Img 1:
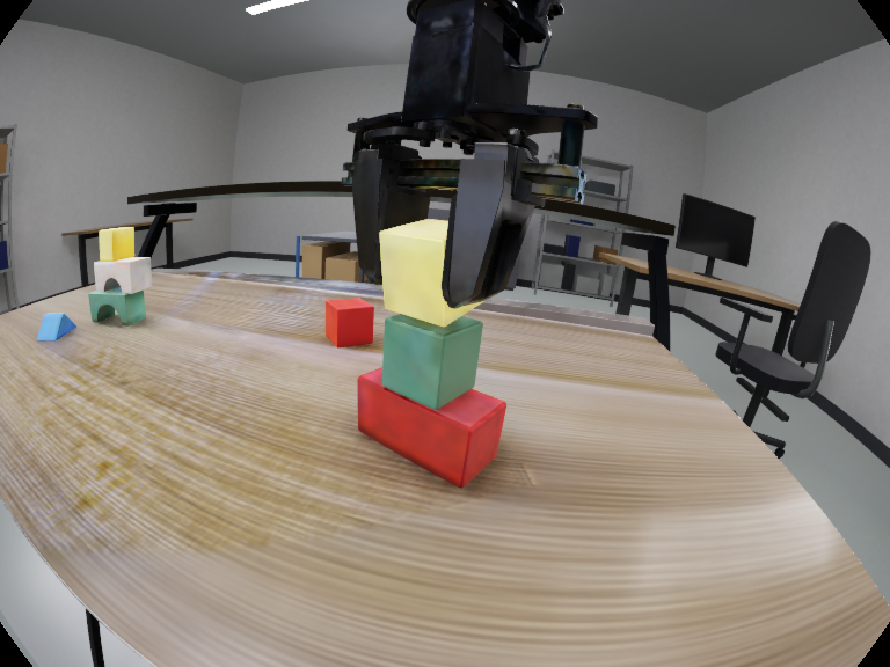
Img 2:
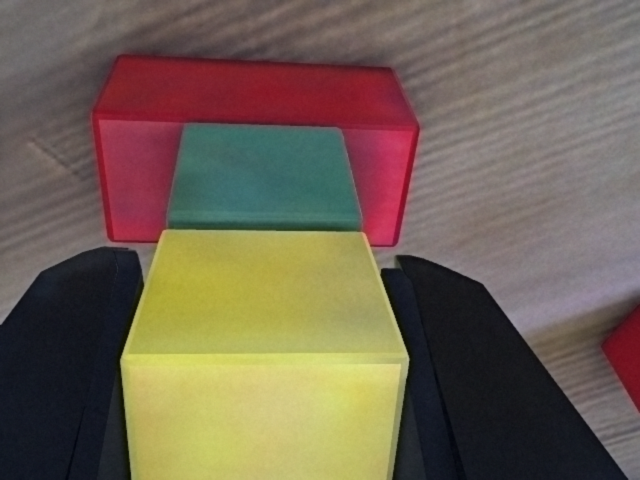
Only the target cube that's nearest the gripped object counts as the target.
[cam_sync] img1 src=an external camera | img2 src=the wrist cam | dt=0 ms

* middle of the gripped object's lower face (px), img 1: (435, 305)
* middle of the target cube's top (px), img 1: (435, 319)
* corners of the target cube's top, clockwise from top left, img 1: (383, 316), (428, 305), (484, 321), (443, 336)
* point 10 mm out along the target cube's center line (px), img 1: (437, 294)
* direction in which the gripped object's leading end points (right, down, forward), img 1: [0.01, 0.88, 0.47]
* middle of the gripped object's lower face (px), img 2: (263, 315)
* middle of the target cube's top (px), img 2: (263, 293)
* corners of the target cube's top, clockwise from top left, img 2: (163, 215), (365, 218), (345, 357), (175, 358)
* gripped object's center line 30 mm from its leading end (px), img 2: (265, 463)
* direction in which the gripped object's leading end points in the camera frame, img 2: [-0.08, -0.43, 0.90]
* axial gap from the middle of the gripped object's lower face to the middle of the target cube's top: 6 mm
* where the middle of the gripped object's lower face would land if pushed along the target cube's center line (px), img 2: (263, 290)
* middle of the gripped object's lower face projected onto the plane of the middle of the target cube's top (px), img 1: (434, 319)

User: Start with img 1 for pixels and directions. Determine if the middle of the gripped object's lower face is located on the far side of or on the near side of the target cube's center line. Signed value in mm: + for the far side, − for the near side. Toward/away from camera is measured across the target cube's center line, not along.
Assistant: -1

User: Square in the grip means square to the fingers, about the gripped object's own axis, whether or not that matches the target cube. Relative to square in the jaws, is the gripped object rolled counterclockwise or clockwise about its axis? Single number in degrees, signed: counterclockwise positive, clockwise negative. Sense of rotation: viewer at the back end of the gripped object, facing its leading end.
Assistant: 0

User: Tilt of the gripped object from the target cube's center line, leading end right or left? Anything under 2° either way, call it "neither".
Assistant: right

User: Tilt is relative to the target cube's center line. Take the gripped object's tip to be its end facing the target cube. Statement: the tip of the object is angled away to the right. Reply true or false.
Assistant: true

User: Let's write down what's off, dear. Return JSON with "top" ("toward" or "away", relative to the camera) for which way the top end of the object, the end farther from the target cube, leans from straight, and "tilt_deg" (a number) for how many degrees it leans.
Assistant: {"top": "toward", "tilt_deg": 10}

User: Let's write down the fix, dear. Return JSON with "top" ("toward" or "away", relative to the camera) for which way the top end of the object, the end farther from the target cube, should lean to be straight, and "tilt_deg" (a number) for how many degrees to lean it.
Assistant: {"top": "away", "tilt_deg": 10}
